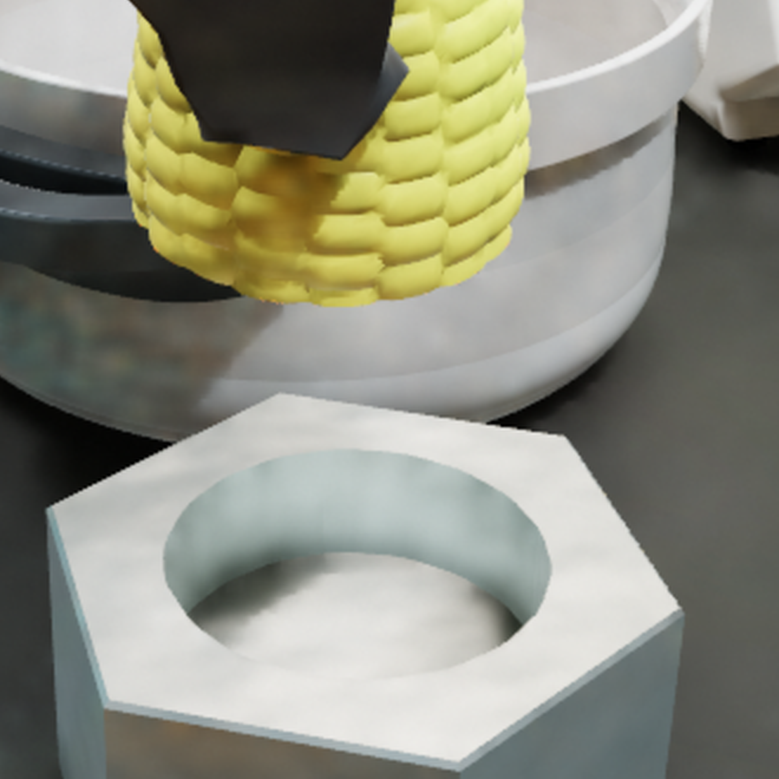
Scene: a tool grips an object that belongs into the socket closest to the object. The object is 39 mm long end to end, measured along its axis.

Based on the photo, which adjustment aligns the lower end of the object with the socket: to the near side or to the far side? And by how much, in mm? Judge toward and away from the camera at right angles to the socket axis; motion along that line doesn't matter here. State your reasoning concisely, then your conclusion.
Leading end at [327, 198], socket at [358, 555]
Gap along the axis ≈ 36.0 mm
Pushed straight in, it lands at [320, 520]
Its miss has a component of 34.4 px to the far side
Scale that way ≈ 5.75 px/mm
Offset = 34.4 / 5.75 = 6.0 mm
=> 6.0 mm to the near side
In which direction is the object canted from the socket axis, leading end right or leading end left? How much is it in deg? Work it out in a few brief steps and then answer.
Leading end at [327, 198]
10 mm back along its center line: [331, 104]
If it were straight, that would be at [330, 99]
The difference has a component of 1.4 px right
At about 11.09 px/mm, that's 1.4 / 11.09 = 0.1 mm
Its top leans asin(0.1 / 10) = 1° that way, so its leading end points left
=> 1° left
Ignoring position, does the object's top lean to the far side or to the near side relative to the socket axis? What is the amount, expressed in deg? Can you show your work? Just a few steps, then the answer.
Leading end at [327, 198]
10 mm back along its center line: [331, 104]
If it were straight, that would be at [330, 99]
The difference has a component of 3.9 px to the near side
At about 4.47 px/mm, that's 3.9 / 4.47 = 0.9 mm
Its top leans asin(0.9 / 10) = 5° that way, so its leading end points to the far side
=> 5° to the near side
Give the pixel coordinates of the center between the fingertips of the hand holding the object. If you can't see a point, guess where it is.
[324, 90]
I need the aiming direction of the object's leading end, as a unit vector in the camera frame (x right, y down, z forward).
[-0.07, 0.82, 0.57]
